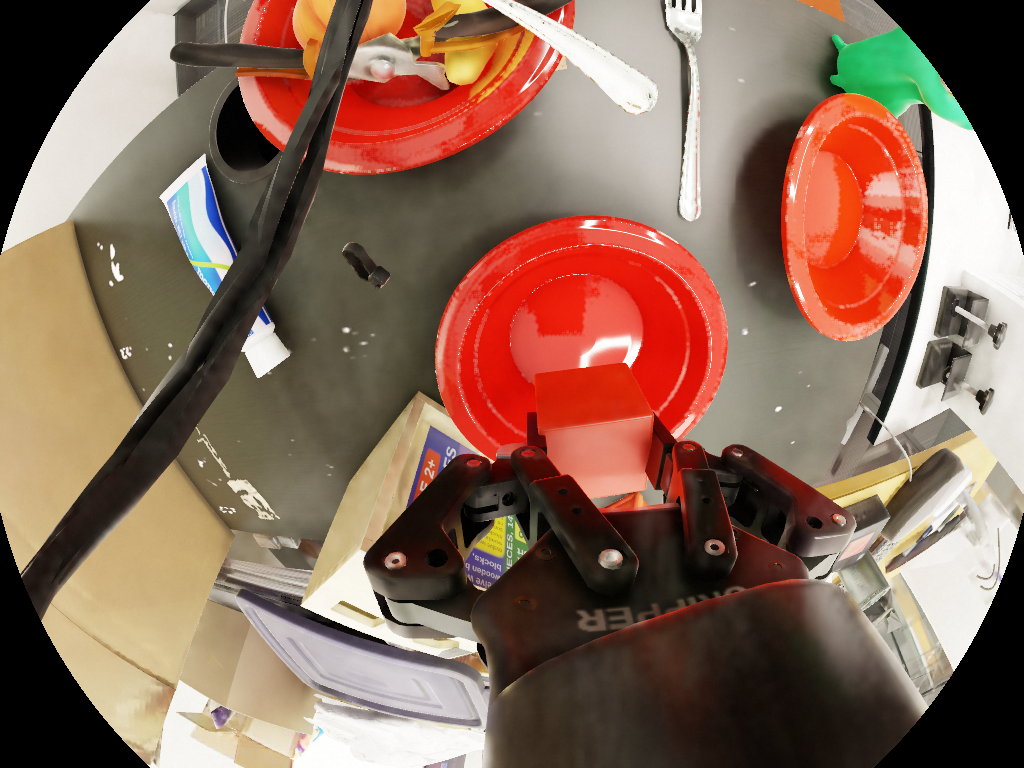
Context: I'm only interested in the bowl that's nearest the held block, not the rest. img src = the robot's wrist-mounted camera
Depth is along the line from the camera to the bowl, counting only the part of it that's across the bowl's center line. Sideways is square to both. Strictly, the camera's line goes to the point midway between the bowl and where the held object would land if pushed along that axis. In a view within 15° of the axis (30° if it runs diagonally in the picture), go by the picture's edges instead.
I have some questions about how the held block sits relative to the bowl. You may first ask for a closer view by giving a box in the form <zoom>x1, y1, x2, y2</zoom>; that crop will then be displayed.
<zoom>250, 90, 750, 590</zoom>
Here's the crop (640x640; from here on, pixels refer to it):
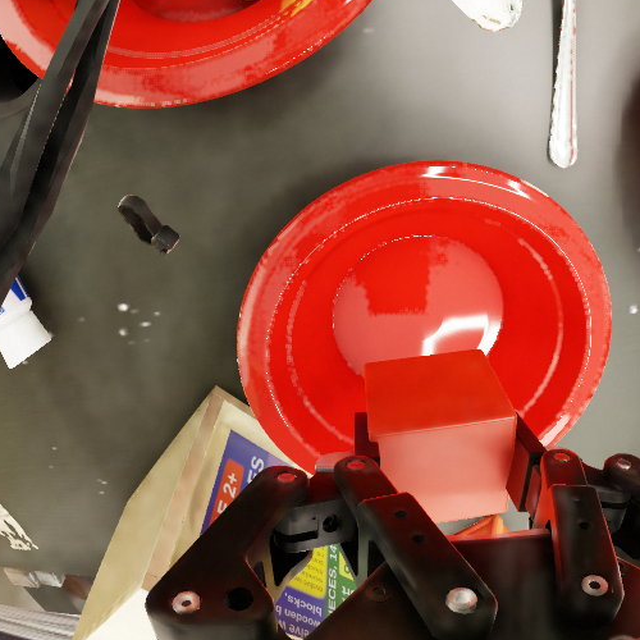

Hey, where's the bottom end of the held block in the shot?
[426, 402]

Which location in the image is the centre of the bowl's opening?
[436, 368]

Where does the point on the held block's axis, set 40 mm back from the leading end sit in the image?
[443, 468]

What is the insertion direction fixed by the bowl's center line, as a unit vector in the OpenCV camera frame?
[0.01, -0.54, 0.84]

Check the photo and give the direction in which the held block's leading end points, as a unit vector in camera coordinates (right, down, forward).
[0.01, -0.51, 0.86]

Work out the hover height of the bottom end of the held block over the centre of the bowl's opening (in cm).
2.0 cm

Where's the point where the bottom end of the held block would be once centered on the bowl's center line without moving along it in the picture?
[444, 394]

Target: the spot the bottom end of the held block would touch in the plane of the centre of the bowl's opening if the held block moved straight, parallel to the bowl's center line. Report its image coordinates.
[419, 376]

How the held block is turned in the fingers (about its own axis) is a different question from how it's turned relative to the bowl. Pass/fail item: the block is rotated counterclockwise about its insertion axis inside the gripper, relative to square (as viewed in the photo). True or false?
True

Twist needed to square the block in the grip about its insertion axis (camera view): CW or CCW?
CW

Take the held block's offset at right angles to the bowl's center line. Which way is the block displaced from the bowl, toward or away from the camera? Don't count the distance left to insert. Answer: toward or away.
away

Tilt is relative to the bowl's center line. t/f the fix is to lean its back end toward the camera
false
